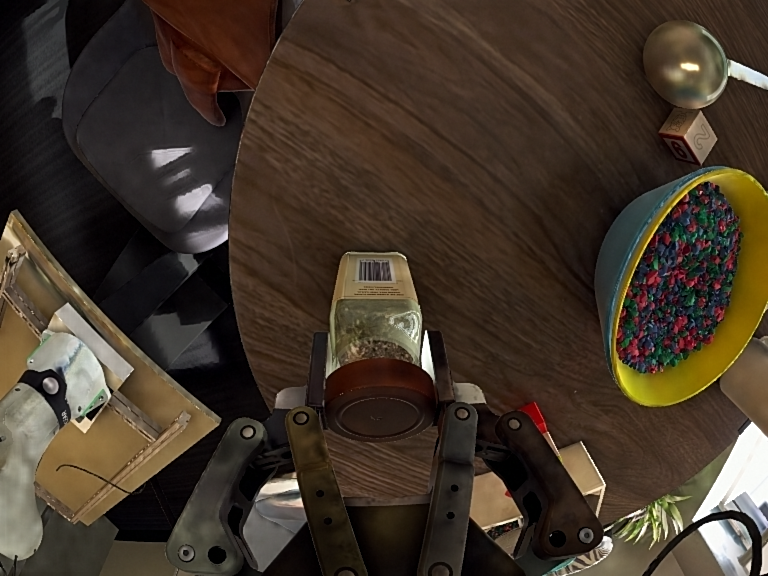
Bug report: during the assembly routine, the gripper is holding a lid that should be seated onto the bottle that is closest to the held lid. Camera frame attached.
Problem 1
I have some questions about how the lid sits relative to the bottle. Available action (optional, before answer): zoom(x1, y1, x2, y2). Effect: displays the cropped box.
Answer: zoom(310, 290, 470, 450)
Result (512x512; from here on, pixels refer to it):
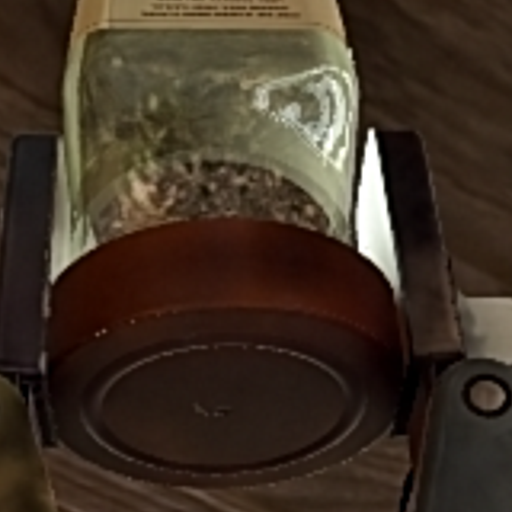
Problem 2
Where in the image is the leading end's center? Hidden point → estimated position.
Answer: (219, 327)
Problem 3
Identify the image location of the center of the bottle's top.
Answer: (212, 270)
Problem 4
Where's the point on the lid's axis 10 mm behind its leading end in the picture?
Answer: (223, 395)
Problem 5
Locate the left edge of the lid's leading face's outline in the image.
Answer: (39, 334)
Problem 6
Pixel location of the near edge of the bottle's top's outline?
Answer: (207, 146)
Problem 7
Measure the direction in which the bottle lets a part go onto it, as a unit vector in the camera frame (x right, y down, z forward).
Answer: [-0.04, -0.40, 0.92]
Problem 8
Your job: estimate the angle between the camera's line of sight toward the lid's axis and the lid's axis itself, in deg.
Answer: 56
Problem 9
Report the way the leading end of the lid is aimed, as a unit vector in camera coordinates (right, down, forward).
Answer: [-0.05, -0.65, 0.76]
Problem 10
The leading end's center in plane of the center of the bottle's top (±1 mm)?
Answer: no
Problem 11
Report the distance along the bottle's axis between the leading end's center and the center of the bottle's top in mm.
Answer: 12 mm
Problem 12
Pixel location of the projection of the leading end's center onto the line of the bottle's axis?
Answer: (214, 327)
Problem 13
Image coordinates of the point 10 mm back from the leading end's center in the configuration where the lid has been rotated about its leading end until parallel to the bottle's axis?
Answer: (221, 380)
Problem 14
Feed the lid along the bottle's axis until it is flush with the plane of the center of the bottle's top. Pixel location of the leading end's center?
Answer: (217, 271)
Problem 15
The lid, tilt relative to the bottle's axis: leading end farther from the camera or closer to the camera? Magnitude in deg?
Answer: 17° closer
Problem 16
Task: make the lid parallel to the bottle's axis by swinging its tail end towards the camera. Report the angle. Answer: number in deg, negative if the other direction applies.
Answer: +17
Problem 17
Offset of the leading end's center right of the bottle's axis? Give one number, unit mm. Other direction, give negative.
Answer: +1
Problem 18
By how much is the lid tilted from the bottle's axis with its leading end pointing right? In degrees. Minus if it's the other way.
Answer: -1
